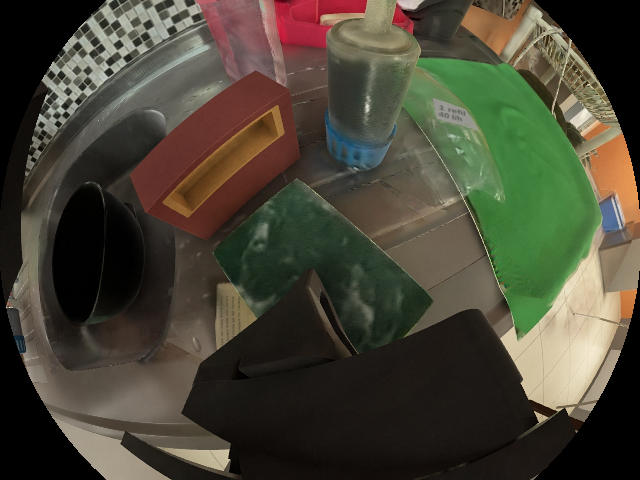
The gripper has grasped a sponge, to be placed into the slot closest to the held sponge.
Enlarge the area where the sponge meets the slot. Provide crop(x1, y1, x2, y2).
crop(70, 0, 440, 370)
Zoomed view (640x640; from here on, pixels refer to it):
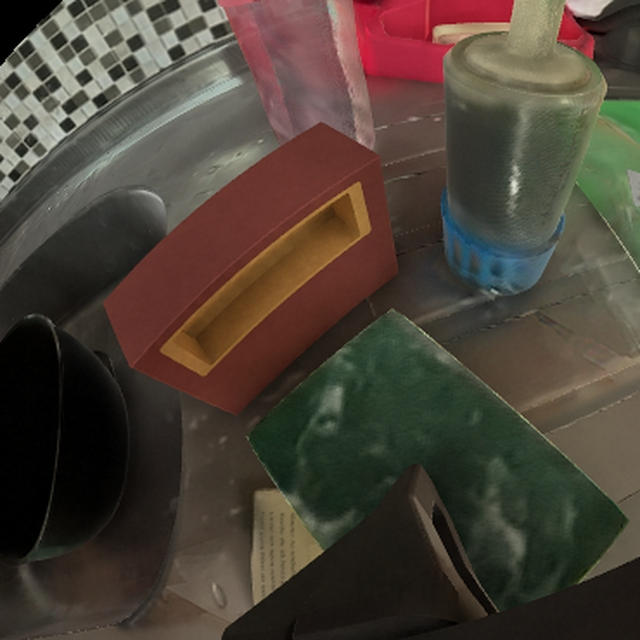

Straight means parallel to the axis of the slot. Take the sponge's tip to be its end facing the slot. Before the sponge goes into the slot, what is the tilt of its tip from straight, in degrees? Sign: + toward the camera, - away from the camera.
-13°

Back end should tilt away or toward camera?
away

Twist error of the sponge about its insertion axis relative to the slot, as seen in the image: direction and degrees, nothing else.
clockwise 2°

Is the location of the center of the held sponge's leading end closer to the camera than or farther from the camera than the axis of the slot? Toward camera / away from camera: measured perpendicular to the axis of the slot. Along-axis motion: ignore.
Farther

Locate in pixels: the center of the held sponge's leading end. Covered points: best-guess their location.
(327, 381)

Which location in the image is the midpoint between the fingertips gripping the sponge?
(426, 482)

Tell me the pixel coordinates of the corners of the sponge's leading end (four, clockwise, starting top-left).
(243, 433), (390, 305), (402, 339), (275, 452)

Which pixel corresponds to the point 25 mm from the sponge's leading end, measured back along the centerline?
(364, 423)

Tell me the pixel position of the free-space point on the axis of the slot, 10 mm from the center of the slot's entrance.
(286, 296)

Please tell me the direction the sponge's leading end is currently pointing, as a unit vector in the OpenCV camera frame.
[-0.67, -0.65, 0.36]

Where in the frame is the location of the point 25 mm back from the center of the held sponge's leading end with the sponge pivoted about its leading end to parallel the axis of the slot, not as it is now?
(368, 427)

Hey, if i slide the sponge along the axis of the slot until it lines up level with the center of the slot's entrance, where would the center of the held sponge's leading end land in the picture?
(286, 335)

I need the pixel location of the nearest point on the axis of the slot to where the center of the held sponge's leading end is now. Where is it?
(319, 331)
